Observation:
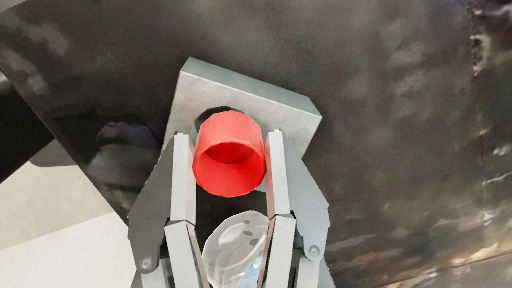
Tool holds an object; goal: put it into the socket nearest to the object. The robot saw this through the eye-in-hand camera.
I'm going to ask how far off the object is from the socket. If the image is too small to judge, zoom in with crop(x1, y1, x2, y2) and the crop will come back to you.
crop(150, 30, 290, 170)
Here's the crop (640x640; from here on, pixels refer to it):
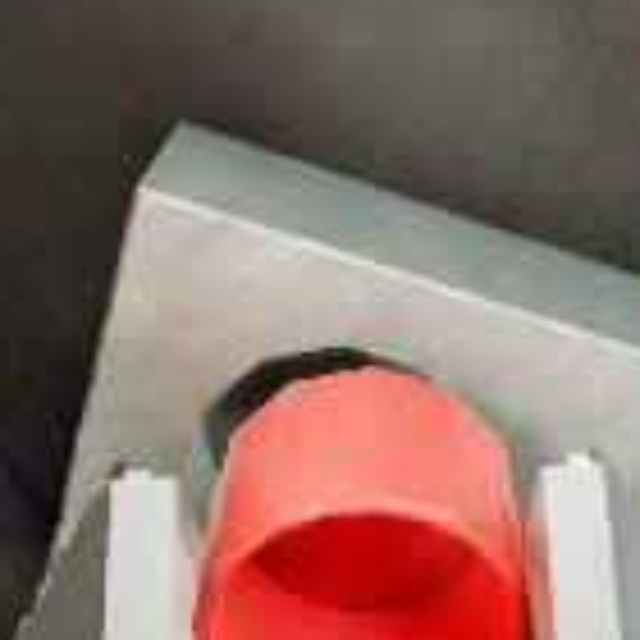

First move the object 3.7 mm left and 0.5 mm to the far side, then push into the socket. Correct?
Not yet. Tilt the object's tail end 4 degrees to the near side, pivoting on its leading end. Then make that move, and push it straight in.

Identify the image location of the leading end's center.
[366, 496]

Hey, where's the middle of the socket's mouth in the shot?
[336, 487]

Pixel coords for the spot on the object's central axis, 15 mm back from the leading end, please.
[366, 566]

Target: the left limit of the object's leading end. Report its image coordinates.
[216, 491]

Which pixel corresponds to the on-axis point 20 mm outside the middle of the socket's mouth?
[330, 569]

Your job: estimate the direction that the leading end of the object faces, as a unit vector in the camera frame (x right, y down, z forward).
[-0.08, -0.54, 0.84]

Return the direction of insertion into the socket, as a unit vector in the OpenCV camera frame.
[-0.07, -0.48, 0.87]

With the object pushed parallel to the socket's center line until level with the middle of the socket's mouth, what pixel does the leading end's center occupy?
[366, 485]
